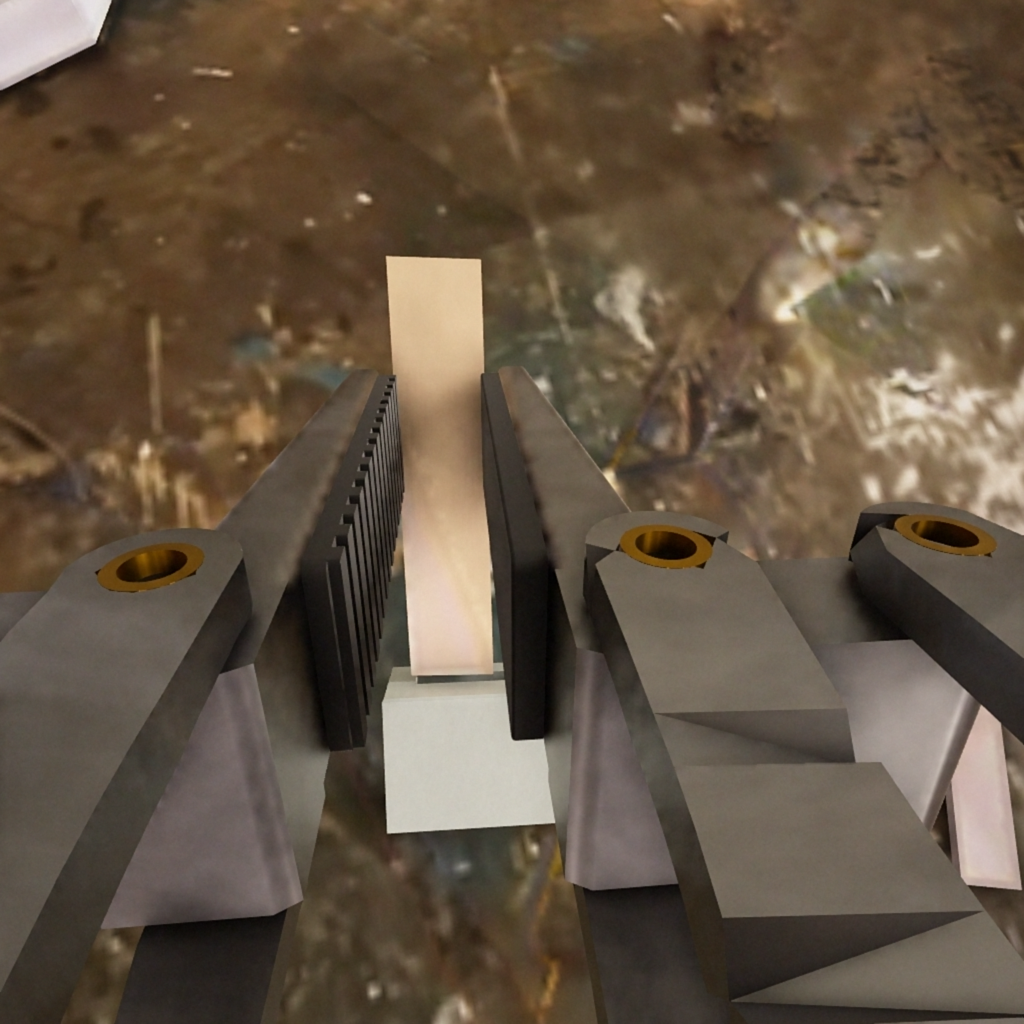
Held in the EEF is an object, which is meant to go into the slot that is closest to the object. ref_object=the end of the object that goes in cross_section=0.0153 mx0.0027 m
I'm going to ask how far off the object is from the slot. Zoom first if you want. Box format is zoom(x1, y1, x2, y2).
zoom(230, 430, 630, 830)
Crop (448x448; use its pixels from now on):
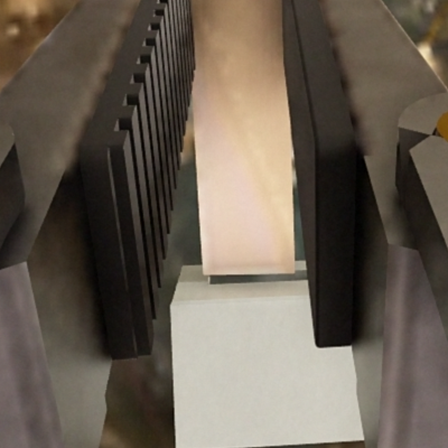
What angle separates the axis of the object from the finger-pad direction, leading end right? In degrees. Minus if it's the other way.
0
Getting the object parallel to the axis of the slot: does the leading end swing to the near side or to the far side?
Near side
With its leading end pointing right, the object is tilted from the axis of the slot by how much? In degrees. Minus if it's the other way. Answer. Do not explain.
+1
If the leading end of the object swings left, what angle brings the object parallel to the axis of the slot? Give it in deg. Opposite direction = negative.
+1
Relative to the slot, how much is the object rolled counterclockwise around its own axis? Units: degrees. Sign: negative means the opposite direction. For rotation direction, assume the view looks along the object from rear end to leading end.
-2
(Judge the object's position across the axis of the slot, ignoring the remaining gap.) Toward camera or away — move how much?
1.9 mm away from the camera.
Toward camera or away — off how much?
1.9 mm toward the camera.
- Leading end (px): (249, 271)
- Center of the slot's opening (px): (260, 277)
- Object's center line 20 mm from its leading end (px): (245, 155)
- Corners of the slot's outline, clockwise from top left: (209, 274), (310, 269), (312, 279), (207, 284)
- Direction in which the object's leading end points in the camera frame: [0.02, 0.98, 0.17]
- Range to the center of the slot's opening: 13.0 cm
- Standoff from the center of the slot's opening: 1.7 mm
